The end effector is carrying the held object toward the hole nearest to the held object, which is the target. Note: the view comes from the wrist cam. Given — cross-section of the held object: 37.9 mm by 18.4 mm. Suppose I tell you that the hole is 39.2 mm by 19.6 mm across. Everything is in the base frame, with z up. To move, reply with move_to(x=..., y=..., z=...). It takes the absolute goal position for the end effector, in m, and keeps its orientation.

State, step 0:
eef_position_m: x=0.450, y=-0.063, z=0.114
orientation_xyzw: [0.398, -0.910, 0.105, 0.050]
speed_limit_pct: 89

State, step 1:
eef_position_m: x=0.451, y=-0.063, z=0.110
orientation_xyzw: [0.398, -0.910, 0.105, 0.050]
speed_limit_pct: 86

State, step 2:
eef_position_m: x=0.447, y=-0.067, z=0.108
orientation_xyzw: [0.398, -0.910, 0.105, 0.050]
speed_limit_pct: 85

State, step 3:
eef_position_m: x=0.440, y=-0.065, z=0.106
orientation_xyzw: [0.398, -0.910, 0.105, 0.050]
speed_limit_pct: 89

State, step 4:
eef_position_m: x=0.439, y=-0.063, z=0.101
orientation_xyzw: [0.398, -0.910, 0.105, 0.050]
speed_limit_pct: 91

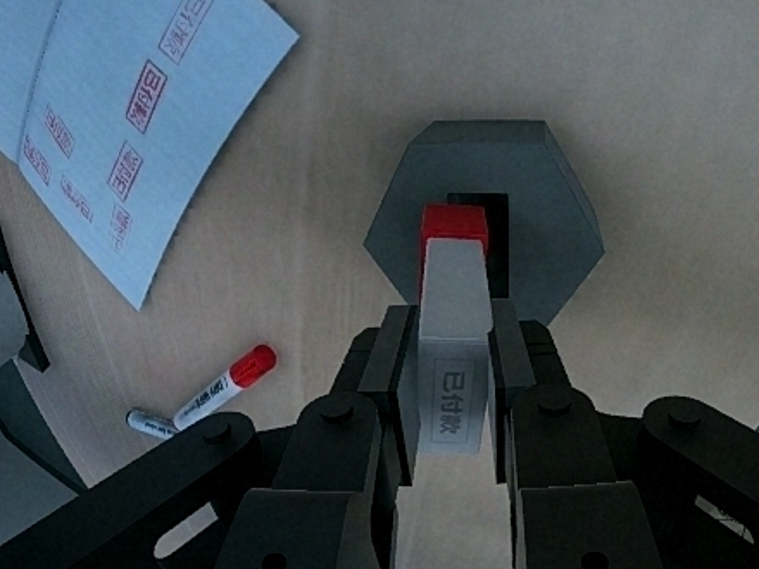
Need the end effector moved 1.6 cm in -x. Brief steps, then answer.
Now at x=0.439, y=-0.063, z=0.101
Move by x=-0.016, y=0.000, z=0.000
x: 0.439 - 0.016 = 0.423
y: -0.063 + 0.000 = -0.063
z: 0.101 + 0.000 = 0.101
Answer: move_to(x=0.423, y=-0.063, z=0.101)
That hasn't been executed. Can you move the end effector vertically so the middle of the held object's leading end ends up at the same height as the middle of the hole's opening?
move_to(x=0.439, y=-0.063, z=0.095)
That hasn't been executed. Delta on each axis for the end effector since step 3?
x=-0.001, y=0.002, z=-0.005
